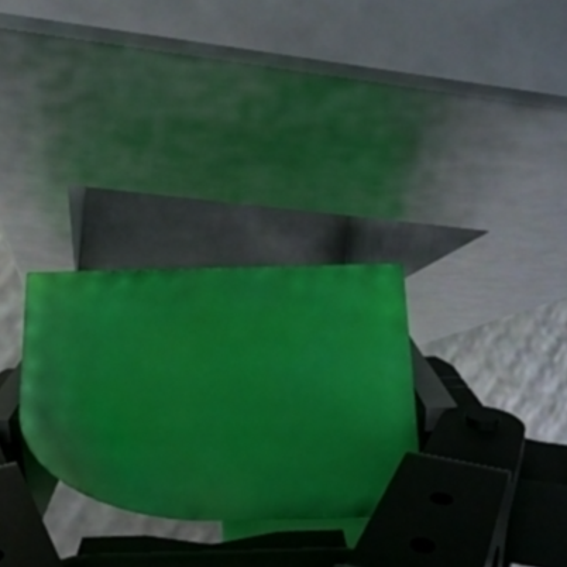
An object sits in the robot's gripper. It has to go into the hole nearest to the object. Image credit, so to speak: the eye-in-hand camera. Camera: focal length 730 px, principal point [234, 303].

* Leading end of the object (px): [220, 314]
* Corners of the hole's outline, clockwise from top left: [67, 184], [490, 231], [347, 310], [76, 287]
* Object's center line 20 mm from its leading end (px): [222, 410]
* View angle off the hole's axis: 75°
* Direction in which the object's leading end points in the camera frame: [-0.02, -0.97, 0.26]
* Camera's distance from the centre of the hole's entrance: 13.7 cm
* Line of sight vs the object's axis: 76°
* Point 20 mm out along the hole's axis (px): [240, 370]
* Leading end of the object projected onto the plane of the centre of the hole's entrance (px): [222, 283]

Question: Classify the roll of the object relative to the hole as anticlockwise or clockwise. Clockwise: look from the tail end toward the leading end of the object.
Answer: Anticlockwise

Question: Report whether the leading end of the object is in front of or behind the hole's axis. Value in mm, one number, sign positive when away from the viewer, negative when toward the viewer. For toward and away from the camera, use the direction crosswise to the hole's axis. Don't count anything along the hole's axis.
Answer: 17

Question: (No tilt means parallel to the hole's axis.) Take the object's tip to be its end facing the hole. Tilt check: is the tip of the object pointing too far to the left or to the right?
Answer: left

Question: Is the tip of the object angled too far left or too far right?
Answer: Too far left

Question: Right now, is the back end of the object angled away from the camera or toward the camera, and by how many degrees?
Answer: Toward the camera, 3 degrees
